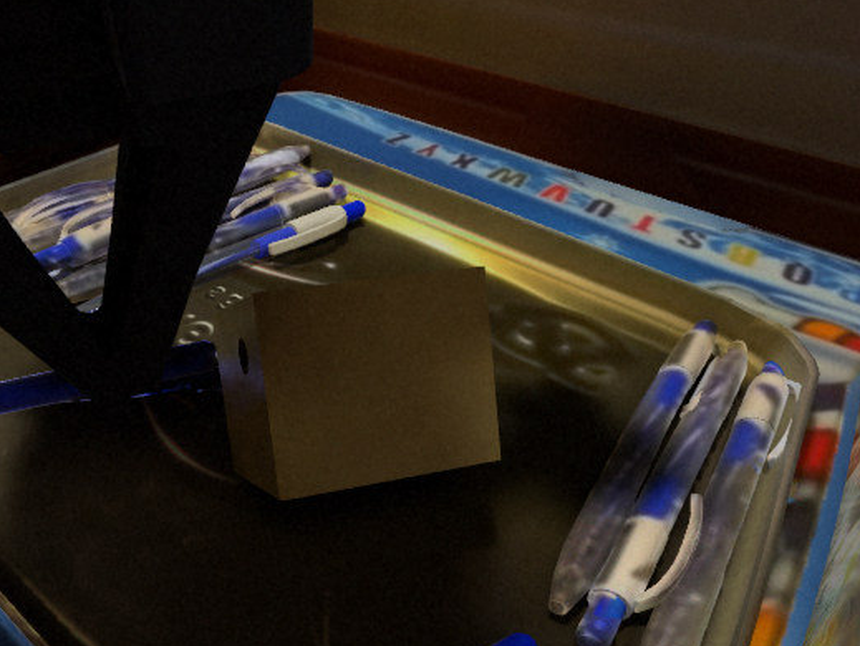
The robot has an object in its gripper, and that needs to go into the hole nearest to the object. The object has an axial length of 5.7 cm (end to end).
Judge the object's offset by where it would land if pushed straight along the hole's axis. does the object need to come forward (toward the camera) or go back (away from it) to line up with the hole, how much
forward, 9.9 mm
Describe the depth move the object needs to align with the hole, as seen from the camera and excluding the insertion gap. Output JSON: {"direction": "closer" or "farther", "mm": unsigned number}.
{"direction": "closer", "mm": 9.9}
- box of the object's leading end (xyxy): [213, 340, 220, 367]
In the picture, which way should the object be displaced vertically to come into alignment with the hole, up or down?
Down
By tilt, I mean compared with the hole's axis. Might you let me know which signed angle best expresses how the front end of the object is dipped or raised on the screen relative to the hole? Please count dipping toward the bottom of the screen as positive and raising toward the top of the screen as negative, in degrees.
-4°
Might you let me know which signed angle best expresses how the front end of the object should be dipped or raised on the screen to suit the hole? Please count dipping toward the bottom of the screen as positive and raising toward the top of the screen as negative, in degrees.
+4°
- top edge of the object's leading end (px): (213,339)
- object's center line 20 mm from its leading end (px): (129,372)
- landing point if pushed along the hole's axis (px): (232,351)
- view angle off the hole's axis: 77°
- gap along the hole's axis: 3.8 mm
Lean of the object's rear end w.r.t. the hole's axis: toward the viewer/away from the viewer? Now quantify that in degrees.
3° away
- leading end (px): (216,353)
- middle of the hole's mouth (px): (243,356)
